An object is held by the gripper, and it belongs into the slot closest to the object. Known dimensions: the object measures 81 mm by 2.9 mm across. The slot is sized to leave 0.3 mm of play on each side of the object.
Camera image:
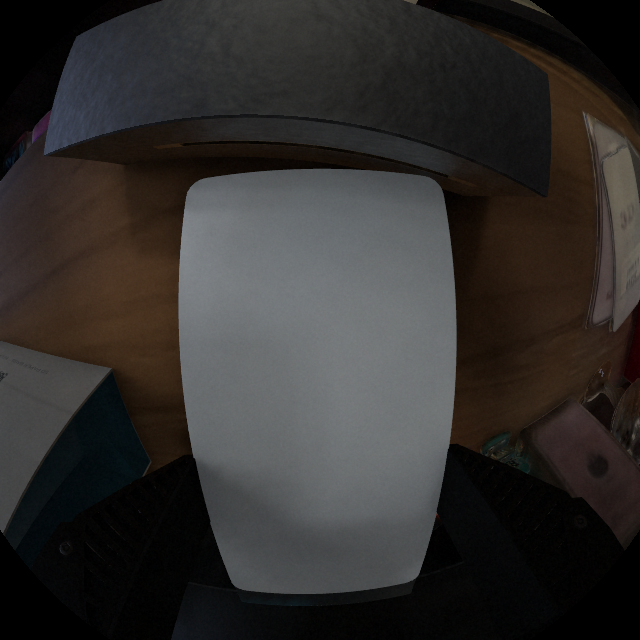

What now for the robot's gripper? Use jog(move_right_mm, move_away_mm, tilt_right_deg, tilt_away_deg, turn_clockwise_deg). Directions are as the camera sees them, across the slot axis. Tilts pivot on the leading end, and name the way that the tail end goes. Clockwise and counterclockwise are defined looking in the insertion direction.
jog(-0.3, -7.4, -7, 23, 2)

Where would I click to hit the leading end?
(315, 170)

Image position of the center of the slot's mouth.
(317, 147)

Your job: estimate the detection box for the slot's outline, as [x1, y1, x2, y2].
[178, 143, 453, 178]

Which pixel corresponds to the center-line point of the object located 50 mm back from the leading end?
(319, 338)

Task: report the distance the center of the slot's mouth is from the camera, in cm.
7.8 cm

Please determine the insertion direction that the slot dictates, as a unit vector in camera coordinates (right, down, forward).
[0.13, -0.91, -0.38]

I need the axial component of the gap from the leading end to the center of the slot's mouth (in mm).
6 mm

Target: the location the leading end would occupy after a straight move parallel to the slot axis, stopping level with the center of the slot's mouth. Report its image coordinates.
(318, 153)
